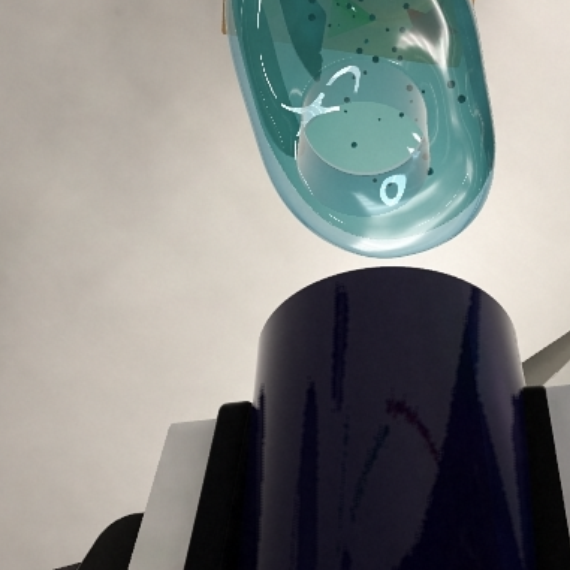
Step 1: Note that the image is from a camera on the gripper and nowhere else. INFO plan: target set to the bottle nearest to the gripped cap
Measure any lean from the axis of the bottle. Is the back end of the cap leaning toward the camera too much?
No
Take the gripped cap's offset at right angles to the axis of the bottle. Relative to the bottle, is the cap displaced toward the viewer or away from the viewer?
Away from the viewer
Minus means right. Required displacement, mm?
2.4 mm
